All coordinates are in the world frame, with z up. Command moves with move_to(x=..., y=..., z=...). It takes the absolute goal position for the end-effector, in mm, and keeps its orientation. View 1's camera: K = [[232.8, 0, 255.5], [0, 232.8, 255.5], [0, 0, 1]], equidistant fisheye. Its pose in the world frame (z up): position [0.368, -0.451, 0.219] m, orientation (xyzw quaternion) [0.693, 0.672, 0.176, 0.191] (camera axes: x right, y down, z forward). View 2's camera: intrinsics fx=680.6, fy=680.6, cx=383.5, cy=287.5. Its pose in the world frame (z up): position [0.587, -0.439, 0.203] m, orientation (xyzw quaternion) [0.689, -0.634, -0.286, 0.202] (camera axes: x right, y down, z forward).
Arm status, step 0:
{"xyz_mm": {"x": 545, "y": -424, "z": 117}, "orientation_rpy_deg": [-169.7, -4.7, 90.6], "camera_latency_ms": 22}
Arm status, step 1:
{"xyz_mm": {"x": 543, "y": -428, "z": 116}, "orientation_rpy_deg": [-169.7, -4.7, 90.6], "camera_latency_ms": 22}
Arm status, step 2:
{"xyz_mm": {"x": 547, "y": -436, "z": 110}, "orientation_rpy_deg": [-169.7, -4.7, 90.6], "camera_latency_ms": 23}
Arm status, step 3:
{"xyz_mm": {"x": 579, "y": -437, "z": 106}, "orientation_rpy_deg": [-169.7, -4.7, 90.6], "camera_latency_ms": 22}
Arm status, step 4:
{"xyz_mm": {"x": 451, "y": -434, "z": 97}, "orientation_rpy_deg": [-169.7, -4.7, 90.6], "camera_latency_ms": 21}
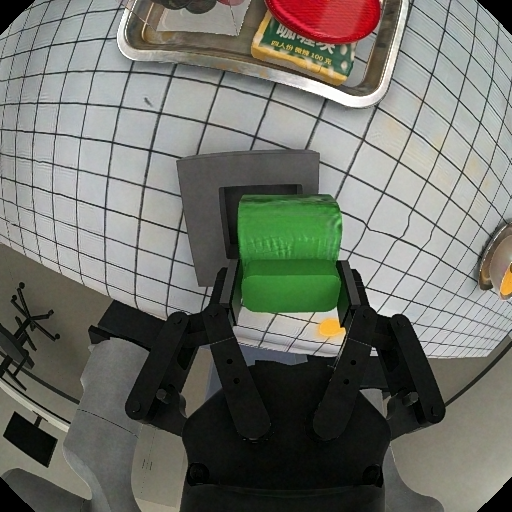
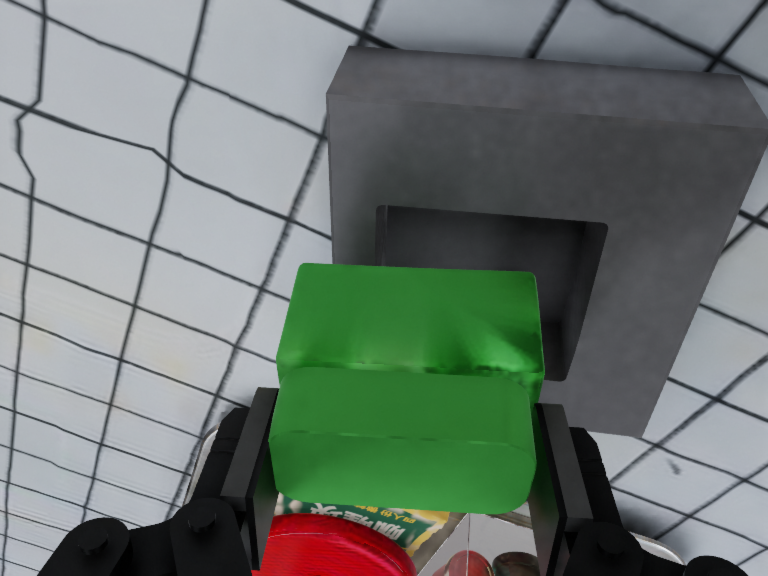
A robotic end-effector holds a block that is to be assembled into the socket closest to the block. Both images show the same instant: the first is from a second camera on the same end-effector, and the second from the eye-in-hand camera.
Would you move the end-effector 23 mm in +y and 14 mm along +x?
move_to(x=465, y=-411, z=97)
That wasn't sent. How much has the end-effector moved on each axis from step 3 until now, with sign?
{"x": -128, "y": 3, "z": -9}
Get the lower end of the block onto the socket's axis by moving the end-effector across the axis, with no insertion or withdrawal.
move_to(x=452, y=-453, z=97)
